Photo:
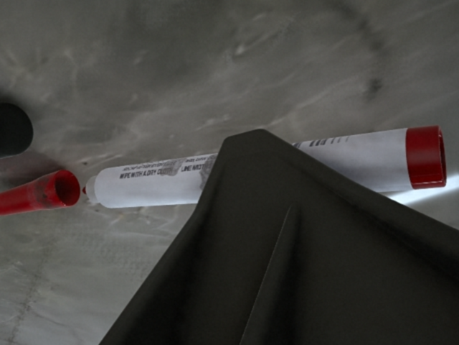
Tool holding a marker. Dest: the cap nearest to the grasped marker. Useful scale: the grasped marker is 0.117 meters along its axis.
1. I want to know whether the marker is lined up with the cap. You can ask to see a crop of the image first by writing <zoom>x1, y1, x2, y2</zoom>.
<zoom>40, 110, 190, 260</zoom>
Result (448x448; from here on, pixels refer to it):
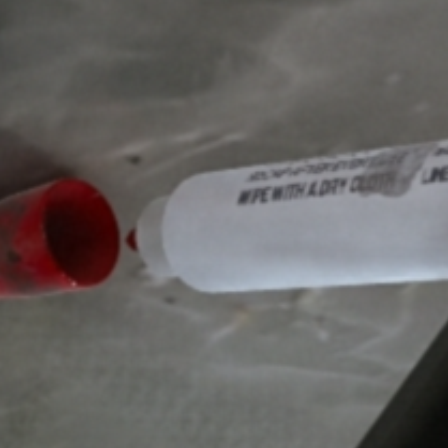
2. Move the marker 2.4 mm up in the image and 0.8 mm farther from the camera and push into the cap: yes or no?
No. Tilt the marker's back end 5.2 degrees up in the image and 13.8 degrees farther from the camera, pivoting on its leading end. Then make that move, and push it straight in.
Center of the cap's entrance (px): (82, 231)
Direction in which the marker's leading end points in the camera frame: [-0.84, 0.09, 0.54]
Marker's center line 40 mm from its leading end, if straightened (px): (413, 170)
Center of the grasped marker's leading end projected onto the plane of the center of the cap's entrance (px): (83, 251)
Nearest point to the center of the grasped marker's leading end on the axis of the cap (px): (126, 220)
